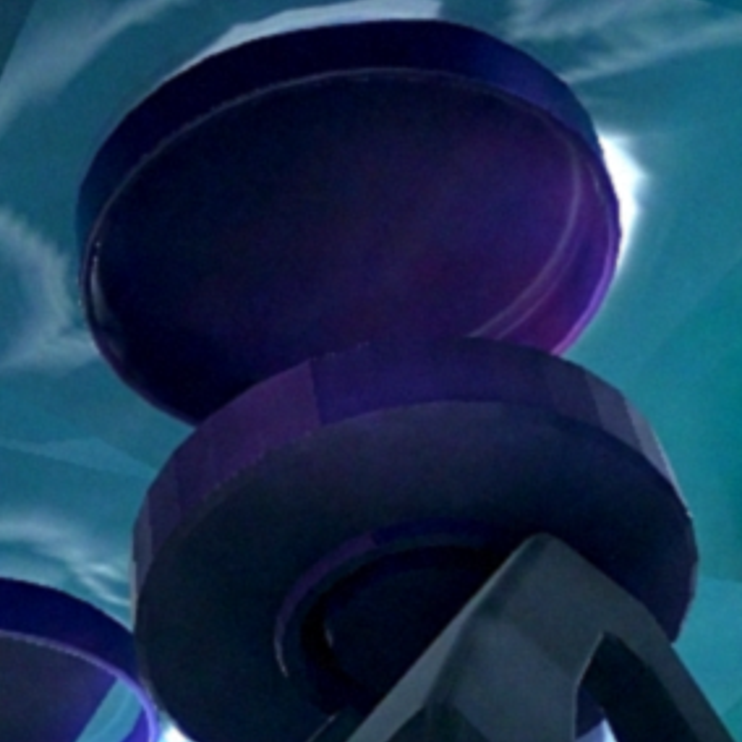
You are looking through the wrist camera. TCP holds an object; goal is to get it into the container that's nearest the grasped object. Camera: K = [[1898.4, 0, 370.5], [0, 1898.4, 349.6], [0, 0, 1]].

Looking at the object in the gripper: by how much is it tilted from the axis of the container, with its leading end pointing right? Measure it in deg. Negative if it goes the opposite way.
-2
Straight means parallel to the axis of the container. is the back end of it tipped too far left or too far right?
right
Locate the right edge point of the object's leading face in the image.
(664, 481)
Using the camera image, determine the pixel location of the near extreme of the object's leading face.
(363, 333)
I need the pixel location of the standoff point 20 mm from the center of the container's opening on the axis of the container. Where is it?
(379, 415)
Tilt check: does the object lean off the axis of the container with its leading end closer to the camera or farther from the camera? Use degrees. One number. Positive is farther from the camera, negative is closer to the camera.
+9
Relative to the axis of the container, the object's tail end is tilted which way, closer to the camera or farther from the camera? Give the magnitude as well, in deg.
Closer, 9°
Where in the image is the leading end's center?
(402, 535)
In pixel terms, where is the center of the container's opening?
(354, 279)
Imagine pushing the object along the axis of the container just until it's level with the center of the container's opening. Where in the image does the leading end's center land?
(354, 278)
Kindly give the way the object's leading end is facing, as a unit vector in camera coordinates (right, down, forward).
[-0.15, -0.64, 0.76]
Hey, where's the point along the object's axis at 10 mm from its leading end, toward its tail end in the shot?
(418, 608)
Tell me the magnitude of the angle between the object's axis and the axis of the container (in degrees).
9°
